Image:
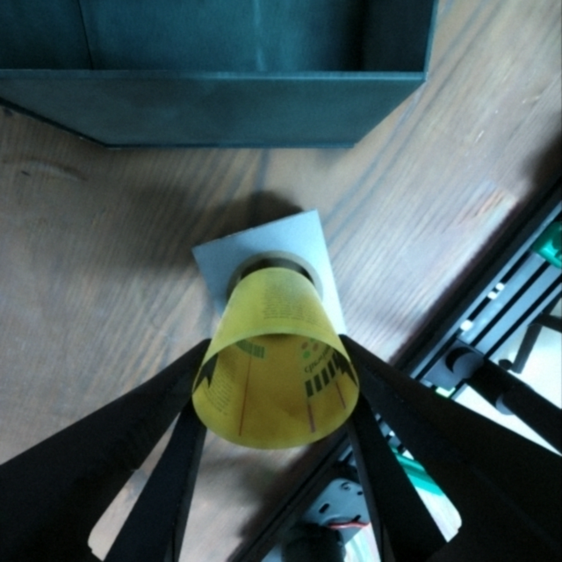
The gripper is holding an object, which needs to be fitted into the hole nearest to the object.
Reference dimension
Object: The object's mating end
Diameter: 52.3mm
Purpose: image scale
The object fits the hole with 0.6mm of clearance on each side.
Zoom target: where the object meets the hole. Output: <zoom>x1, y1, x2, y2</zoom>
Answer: <zoom>180, 200, 420, 440</zoom>
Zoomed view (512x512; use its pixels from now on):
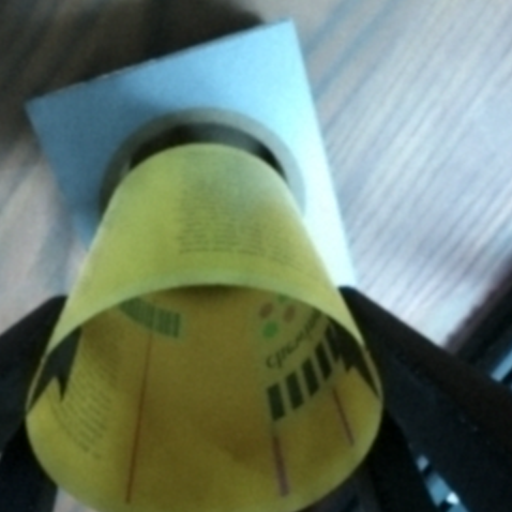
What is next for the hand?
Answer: Tilt the object's tail end 6 degrees closer to the camera, pivoting on its leading end. Then guide it straight in.
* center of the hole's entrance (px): (203, 207)
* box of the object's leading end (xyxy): [115, 143, 286, 291]
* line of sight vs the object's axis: 29 degrees
